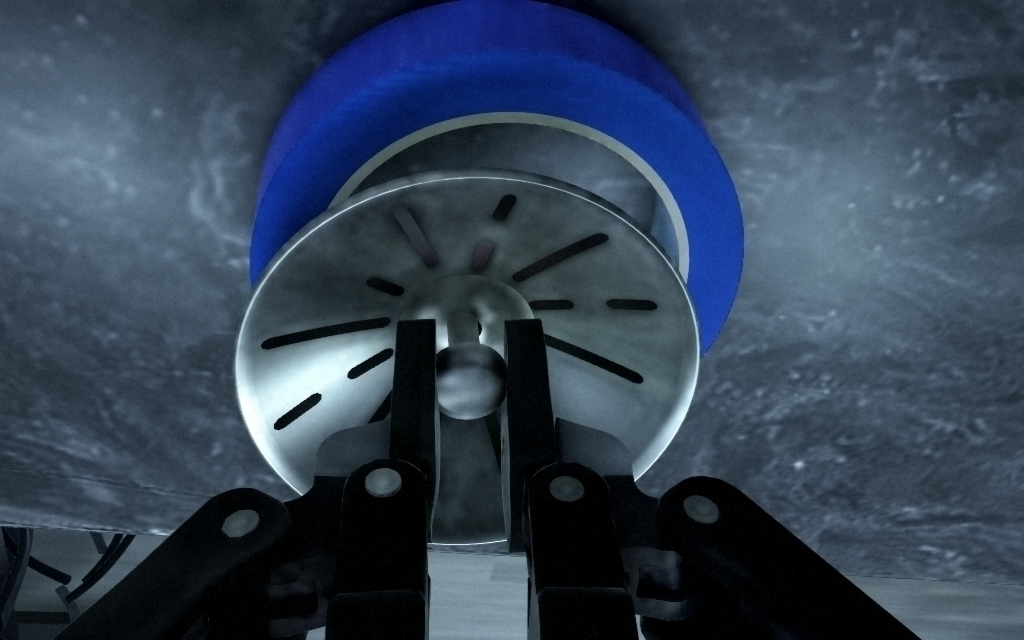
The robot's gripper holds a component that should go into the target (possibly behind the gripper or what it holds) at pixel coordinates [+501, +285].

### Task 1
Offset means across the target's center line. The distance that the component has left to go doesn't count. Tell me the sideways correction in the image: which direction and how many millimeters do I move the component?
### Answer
Right, 8.0 mm

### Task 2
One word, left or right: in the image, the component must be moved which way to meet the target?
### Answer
right

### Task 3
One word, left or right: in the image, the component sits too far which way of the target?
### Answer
left

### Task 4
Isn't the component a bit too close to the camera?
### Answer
Yes

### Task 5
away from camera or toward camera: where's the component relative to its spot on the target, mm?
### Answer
toward camera, 3.4 mm

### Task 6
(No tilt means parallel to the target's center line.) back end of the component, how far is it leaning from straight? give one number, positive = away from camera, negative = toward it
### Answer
-4°

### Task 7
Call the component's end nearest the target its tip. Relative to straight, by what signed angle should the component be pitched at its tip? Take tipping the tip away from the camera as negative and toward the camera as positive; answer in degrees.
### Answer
+4°
